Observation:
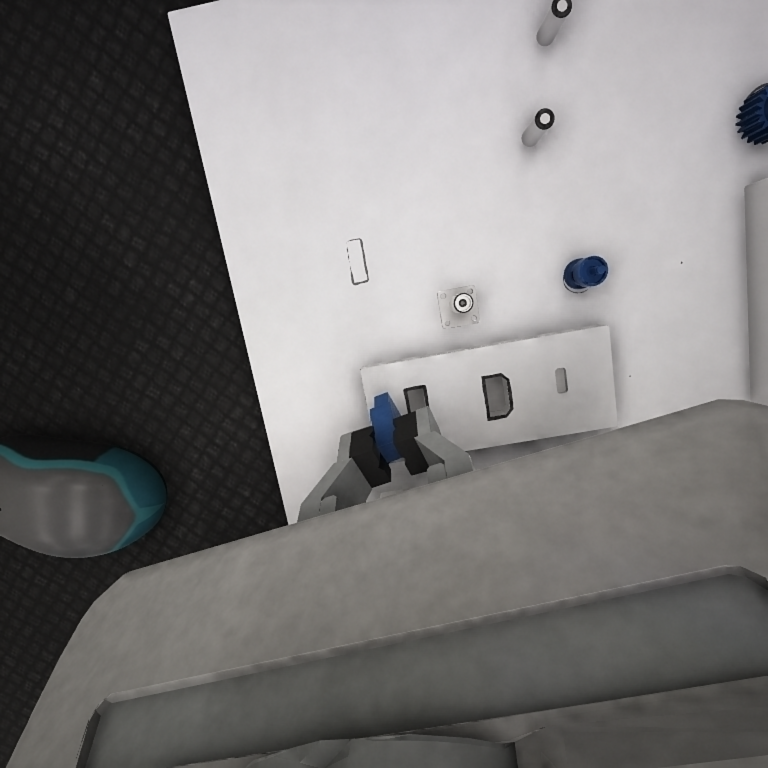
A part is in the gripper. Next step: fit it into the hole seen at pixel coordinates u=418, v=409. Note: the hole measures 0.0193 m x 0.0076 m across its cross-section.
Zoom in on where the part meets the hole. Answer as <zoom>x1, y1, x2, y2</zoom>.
<zoom>300, 350, 440, 490</zoom>
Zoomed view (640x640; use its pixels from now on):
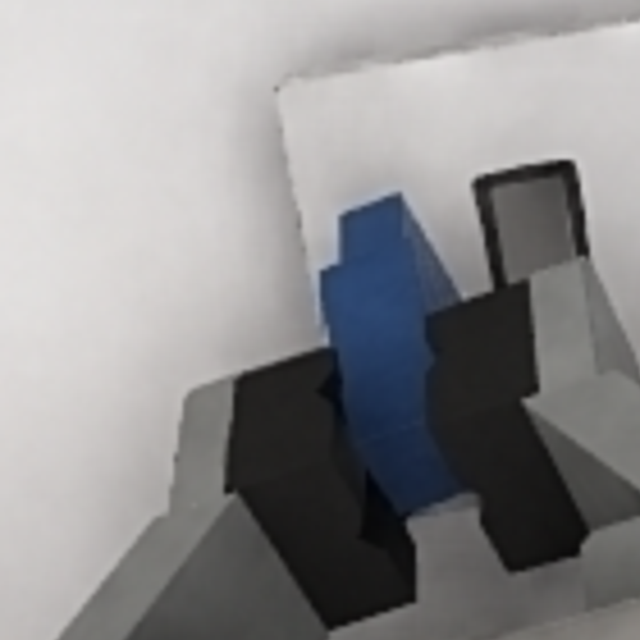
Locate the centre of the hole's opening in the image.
(542, 272)
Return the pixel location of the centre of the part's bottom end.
(409, 270)
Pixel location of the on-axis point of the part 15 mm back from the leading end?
(416, 380)
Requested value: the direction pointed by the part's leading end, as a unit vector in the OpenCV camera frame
[-0.03, -0.60, 0.80]
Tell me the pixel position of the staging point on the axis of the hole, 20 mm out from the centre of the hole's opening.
(555, 323)
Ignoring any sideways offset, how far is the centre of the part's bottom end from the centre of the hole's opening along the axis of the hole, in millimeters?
Can't tell exactly when looking along the axis: roughly 4 to 24 mm. A side view would help.
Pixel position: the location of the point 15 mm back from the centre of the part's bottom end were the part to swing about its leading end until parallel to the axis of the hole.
(407, 310)
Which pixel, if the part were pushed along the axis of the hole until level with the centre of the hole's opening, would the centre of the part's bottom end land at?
(410, 240)
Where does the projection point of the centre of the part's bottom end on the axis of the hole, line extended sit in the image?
(550, 303)
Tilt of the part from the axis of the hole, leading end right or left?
Left
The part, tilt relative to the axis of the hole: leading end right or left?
Left
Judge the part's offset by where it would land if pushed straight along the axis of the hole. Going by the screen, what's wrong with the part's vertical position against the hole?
It's high
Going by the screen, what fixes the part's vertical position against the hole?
Bring it lower
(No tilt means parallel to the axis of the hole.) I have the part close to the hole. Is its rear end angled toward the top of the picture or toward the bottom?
Bottom
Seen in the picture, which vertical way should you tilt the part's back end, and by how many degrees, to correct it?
Up, 27°
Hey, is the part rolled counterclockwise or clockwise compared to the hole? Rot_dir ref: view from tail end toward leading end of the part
Counterclockwise
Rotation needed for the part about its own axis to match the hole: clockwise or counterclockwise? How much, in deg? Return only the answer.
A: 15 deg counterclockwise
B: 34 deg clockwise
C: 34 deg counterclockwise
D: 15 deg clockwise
D
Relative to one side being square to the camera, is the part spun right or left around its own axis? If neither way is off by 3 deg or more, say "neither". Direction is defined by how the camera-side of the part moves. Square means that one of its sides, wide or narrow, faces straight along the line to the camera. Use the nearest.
Left
